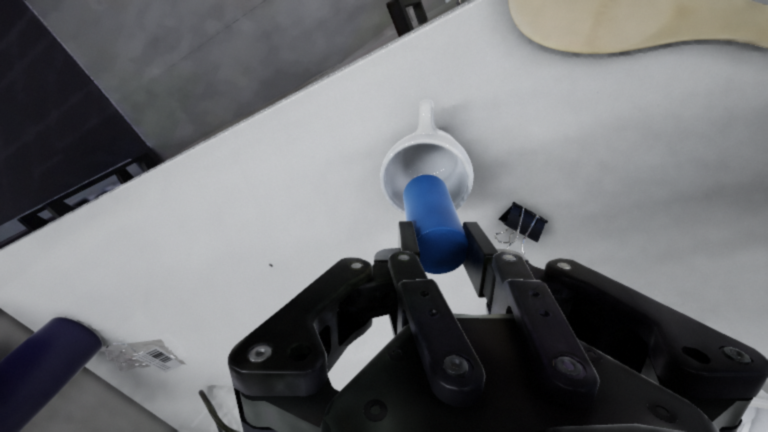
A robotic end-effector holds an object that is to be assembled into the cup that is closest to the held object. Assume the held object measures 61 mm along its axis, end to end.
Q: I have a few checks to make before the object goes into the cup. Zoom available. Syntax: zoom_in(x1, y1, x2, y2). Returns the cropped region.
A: zoom_in(340, 90, 530, 280)
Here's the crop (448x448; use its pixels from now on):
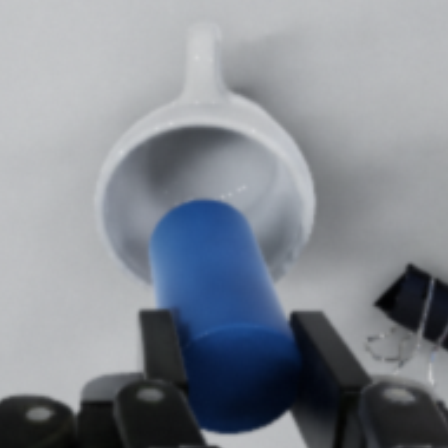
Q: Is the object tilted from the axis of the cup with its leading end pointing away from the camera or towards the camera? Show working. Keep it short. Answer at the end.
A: Leading end at [201, 246]
50 mm back along its center line: [228, 352]
If it were straight, that would be at [182, 360]
The difference has a component of 12.5 px towards the camera
At about 3.49 px/mm, that's 12.5 / 3.49 = 3.6 mm
Its tail end leans asin(3.6 / 50) = 4° that way, so its leading end points away from the camera
Answer: Away
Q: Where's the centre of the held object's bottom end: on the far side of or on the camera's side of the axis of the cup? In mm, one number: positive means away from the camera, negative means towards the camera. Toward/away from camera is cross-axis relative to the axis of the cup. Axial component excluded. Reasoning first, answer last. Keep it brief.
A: Leading end at [201, 246], cup at [200, 220]
Gap along the axis ≈ 10.4 mm
Pushed straight in, it lands at [204, 228]
Its miss has a component of 7.8 px away from the camera
Scale that way ≈ 3.06 px/mm
Offset = 7.8 / 3.06 = 2.5 mm
Answer: 2.5
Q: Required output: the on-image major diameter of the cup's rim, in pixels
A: 197
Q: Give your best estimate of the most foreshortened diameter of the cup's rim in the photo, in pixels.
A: 172
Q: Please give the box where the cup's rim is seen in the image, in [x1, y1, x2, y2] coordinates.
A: [104, 128, 302, 300]
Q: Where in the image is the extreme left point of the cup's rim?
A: [104, 204]
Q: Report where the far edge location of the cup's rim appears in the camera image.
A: [187, 299]
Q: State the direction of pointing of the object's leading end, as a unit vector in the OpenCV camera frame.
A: [-0.01, -0.52, 0.85]
